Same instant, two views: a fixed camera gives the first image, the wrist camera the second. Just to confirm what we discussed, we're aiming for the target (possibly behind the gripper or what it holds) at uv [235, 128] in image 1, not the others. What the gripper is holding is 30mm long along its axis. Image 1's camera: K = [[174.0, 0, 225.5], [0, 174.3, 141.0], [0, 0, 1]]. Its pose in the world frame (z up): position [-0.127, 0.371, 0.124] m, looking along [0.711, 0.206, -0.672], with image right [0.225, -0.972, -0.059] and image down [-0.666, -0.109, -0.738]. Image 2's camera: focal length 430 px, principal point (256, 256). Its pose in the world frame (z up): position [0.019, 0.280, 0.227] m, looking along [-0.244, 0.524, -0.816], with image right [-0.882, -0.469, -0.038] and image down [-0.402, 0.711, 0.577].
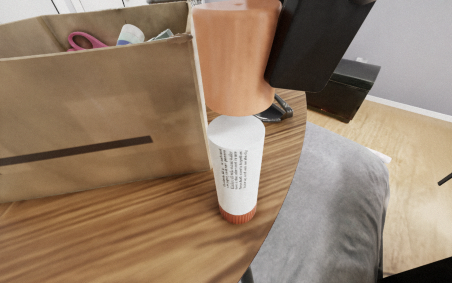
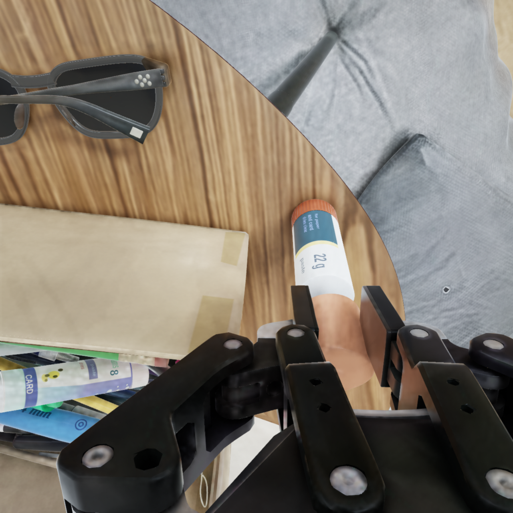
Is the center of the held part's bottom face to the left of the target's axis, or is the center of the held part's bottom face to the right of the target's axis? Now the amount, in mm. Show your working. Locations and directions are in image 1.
Leading end at (238, 97), target at (235, 128)
Gap along the axis ≈ 15.3 mm
Pushed straight on, it lands at (239, 127)
Its miss has a component of 3.6 px to the right
Scale that way ≈ 2.17 px/mm
Offset = 3.6 / 2.17 = 1.7 mm
Final answer: Right, 1.7 mm
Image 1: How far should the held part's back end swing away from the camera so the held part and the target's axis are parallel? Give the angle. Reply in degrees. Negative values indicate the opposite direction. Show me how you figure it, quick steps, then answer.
If it were straight, the held part would be seen about 62° from end-on
It's seen about 61° from end-on
Its back end leans 62 - 61 = 1° nearer to the camera, so its leading end points further from the camera
Final answer: 1
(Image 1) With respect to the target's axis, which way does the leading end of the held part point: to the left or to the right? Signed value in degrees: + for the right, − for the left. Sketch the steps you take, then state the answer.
Leading end at (238, 97)
20 mm back along its center line: (238, 41)
If it were straight, that would be at (238, 41)
The difference has a component of 0.6 px to the right
At about 3.07 px/mm, that's 0.6 / 3.07 = 0.2 mm
Its back end leans asin(0.2 / 20) = 1° that way, so its leading end points to the left
Final answer: -1
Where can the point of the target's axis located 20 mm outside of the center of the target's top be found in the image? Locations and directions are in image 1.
(234, 87)
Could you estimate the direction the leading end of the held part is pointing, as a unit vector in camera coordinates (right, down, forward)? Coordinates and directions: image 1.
[0.05, 0.72, 0.69]
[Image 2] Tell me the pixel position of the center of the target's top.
(325, 297)
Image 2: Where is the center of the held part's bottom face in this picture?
(328, 317)
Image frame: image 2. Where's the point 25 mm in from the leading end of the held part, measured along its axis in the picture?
(335, 362)
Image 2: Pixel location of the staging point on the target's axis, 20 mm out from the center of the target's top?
(329, 328)
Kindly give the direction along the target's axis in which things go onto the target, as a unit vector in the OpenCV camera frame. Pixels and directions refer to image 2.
[0.04, -0.58, 0.82]
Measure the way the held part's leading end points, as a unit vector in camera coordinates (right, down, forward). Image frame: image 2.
[0.02, -0.57, 0.82]
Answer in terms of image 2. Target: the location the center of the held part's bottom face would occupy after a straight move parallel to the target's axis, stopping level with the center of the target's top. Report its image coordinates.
(324, 294)
